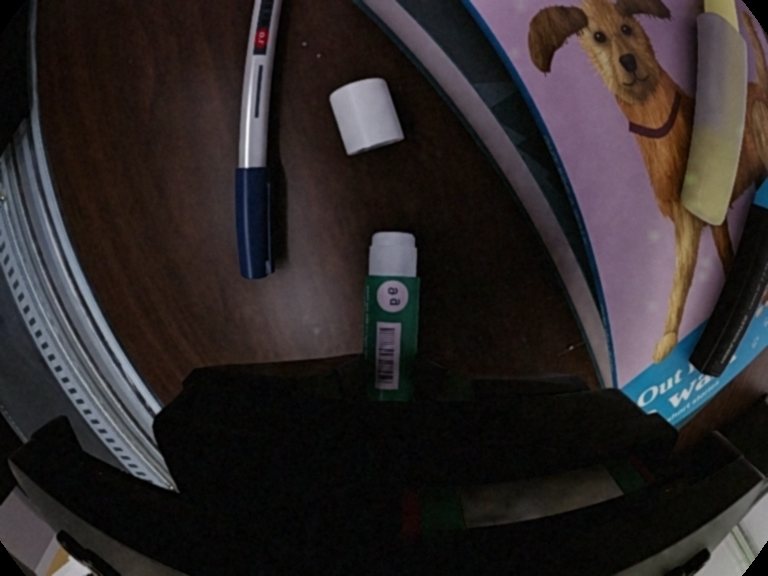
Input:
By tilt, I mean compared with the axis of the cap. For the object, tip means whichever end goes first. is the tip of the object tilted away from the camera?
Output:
yes
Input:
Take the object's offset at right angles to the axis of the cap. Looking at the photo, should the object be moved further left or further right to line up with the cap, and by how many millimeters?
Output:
Further right, 3.1 mm
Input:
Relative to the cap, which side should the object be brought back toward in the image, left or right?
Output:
Right
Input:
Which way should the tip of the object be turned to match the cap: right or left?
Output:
Left
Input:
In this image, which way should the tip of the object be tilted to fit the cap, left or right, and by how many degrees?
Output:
Left, 18 degrees
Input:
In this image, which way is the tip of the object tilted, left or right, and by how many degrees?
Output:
Right, 18 degrees
